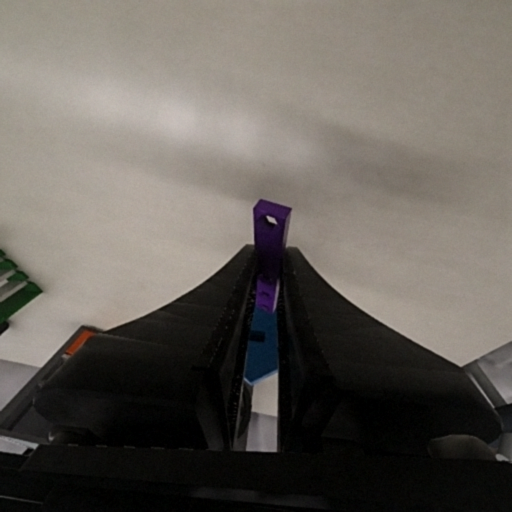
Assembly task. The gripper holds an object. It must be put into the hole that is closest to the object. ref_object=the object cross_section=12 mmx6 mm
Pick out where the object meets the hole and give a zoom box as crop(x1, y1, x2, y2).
crop(200, 280, 310, 390)
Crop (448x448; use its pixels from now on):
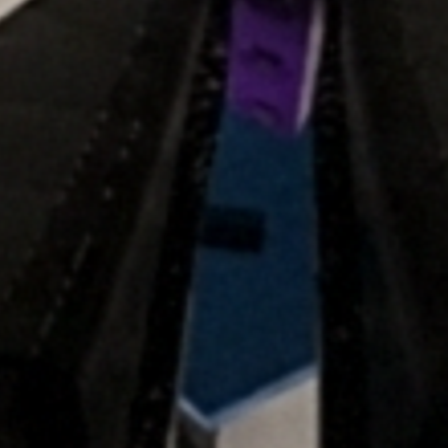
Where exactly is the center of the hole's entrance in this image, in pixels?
(227, 227)
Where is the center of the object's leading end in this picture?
(269, 110)
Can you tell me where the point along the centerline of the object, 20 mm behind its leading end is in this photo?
(272, 57)
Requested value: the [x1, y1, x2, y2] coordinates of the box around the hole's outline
[187, 202, 265, 254]
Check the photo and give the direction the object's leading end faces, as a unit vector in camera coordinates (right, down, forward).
[0.02, 0.60, 0.80]
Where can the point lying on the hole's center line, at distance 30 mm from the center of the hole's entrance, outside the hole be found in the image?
(220, 172)
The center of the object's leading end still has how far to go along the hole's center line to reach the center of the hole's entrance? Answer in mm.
Unclear at this size: about 24 to 41 mm. A closer look would settle it.
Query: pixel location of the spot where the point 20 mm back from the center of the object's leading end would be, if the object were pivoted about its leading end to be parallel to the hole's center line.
(270, 53)
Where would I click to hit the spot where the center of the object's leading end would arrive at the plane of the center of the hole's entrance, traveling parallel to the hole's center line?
(268, 180)
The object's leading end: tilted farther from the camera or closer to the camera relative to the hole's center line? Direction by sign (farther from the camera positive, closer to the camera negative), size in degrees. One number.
2
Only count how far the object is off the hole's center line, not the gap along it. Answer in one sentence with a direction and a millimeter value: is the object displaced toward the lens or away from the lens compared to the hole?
It is displaced 8.9 mm away from the lens.
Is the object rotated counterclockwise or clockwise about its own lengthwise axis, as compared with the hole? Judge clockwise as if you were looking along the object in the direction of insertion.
Clockwise
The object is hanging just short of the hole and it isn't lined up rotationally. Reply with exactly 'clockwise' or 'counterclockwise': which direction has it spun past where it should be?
clockwise
